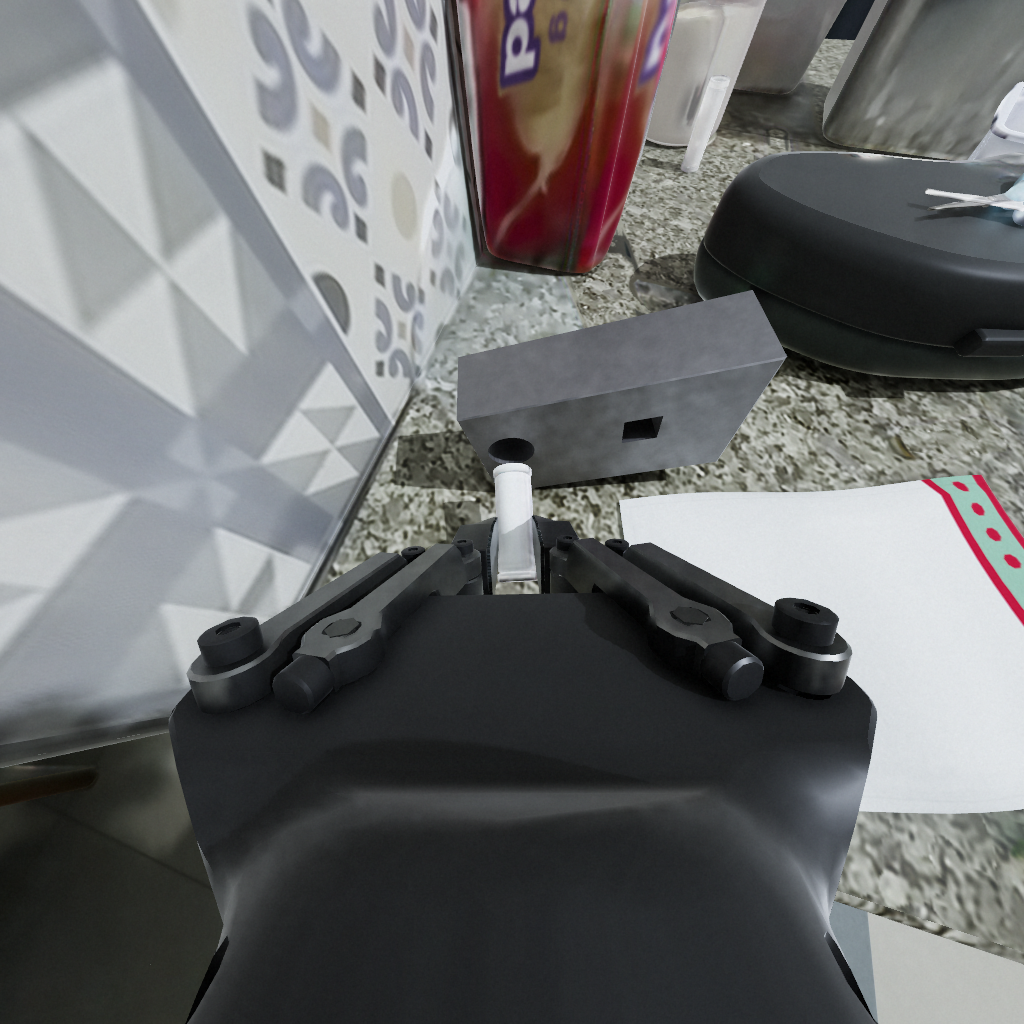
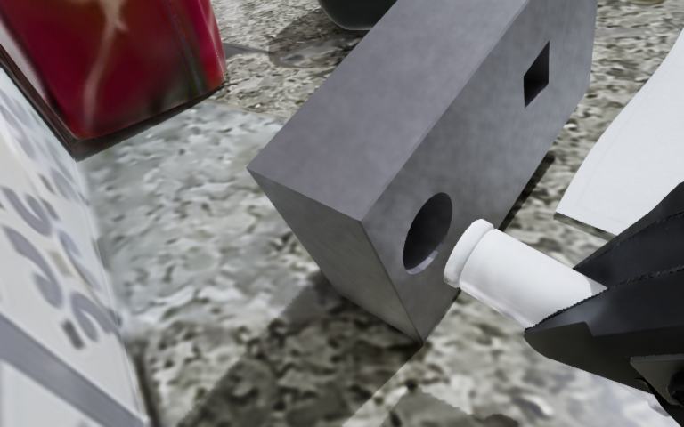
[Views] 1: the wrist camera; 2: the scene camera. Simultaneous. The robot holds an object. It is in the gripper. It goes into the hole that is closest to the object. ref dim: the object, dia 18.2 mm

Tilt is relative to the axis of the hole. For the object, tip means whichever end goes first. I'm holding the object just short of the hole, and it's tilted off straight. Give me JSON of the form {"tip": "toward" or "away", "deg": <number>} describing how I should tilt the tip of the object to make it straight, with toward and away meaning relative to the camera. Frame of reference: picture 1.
{"tip": "away", "deg": 10}
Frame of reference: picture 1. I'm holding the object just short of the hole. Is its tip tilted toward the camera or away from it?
Toward the camera.
